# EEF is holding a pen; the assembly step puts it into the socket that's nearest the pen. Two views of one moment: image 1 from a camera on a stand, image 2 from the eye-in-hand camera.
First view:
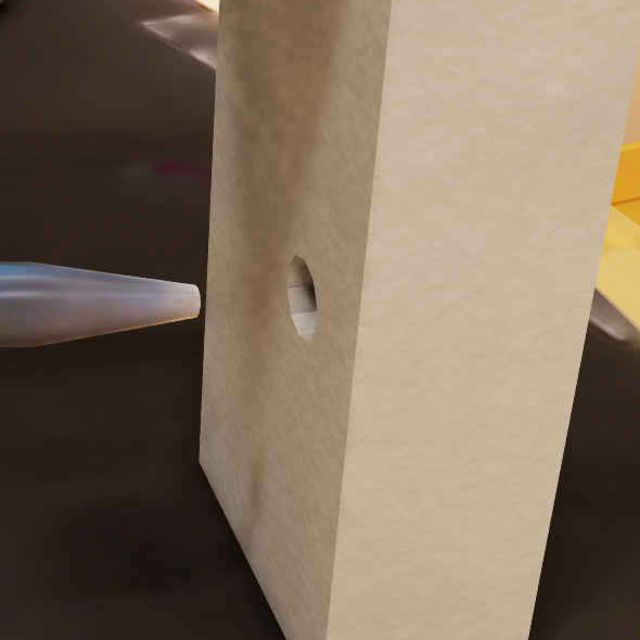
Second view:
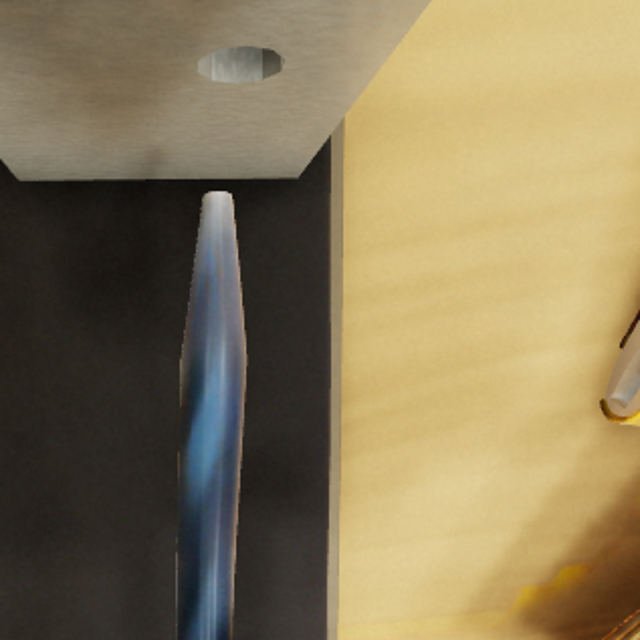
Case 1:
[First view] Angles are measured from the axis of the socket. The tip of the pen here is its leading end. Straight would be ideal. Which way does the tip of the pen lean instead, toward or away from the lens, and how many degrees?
Away from the lens, 2°

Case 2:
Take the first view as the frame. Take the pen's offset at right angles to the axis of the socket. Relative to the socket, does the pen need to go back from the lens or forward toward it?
Forward toward the lens, 3 mm.

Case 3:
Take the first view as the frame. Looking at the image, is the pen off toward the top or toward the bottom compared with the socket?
It's off toward the top of the image.

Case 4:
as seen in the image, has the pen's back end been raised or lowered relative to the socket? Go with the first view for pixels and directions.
it's been raised.

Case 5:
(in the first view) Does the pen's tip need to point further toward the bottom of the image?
No
